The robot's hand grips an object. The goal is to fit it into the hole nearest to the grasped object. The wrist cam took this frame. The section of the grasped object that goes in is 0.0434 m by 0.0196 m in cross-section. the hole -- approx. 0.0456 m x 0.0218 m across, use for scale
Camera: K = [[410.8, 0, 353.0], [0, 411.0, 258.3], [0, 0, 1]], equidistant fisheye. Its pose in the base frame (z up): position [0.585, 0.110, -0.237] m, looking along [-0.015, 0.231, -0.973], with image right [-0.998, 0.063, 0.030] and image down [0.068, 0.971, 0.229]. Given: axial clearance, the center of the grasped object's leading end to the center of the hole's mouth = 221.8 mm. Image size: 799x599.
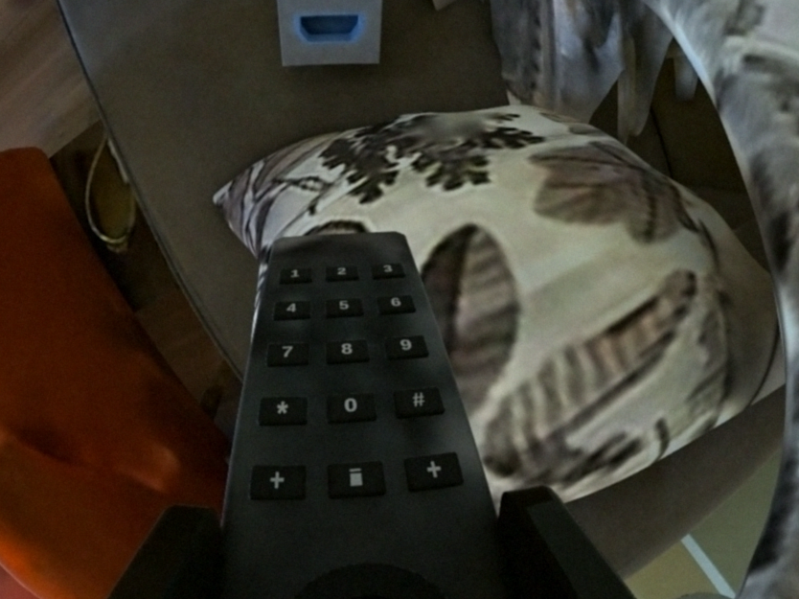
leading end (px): (340, 259)
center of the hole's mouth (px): (329, 28)
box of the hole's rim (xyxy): [299, 14, 360, 41]
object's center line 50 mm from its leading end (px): (349, 367)
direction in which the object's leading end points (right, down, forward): [-0.07, -0.51, 0.86]
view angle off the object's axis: 31°
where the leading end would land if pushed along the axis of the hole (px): (329, 35)
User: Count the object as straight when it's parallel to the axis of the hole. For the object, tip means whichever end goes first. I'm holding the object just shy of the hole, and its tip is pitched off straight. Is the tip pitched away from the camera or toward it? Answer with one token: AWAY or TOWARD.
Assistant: AWAY
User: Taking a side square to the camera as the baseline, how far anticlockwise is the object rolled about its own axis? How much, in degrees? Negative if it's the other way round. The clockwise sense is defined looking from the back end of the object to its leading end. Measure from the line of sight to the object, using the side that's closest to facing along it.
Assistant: -2
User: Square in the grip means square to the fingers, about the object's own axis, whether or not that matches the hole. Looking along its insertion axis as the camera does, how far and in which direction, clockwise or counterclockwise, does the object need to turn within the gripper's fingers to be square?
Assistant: It needs to turn 2° counterclockwise in the fingers.
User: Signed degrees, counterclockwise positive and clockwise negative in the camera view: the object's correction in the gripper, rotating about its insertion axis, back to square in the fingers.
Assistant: 2°
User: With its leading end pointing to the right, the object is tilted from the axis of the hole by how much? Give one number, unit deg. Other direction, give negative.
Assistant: -1
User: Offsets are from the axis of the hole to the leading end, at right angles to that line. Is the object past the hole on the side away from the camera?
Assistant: Yes
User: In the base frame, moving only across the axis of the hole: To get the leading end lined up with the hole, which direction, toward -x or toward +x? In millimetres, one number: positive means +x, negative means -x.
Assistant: -0.5
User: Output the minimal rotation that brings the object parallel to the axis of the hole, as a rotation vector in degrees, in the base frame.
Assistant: [-19, 1, -1]
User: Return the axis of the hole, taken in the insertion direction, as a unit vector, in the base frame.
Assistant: [0.00, -0.60, -0.80]
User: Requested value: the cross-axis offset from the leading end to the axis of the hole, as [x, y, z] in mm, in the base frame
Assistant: [-0.5, -4.8, 3.6]
